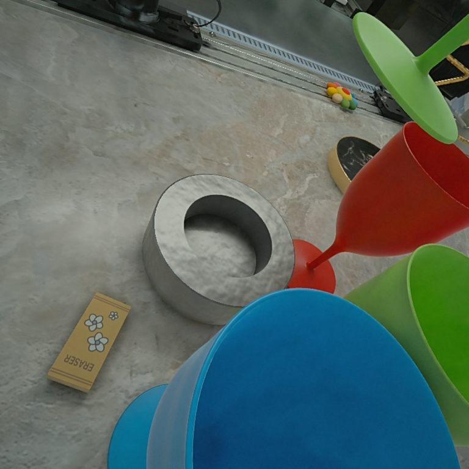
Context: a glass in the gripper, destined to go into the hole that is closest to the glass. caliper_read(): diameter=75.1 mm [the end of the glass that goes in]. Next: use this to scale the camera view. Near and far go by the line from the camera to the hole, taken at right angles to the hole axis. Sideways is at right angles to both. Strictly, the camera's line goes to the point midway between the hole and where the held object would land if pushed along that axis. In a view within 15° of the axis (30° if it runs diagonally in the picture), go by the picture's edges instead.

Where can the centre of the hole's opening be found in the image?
[230, 233]
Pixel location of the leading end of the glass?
[405, 78]
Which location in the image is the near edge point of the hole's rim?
[202, 262]
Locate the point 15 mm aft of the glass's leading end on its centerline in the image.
[437, 52]
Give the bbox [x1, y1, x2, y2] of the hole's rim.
[183, 194, 272, 277]
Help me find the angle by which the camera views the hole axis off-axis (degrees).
41.3
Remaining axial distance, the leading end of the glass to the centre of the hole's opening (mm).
159.2 mm
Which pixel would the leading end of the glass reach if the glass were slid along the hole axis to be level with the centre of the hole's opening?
[251, 243]
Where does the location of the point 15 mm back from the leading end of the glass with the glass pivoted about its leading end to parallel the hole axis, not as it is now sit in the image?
[433, 48]
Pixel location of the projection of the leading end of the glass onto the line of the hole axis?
[371, 55]
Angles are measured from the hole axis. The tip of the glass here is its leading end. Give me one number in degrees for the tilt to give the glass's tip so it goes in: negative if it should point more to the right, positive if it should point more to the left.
-9.4°
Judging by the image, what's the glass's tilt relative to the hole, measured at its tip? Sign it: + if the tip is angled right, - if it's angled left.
-9.4°
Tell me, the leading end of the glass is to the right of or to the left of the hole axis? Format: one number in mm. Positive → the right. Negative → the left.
19.2
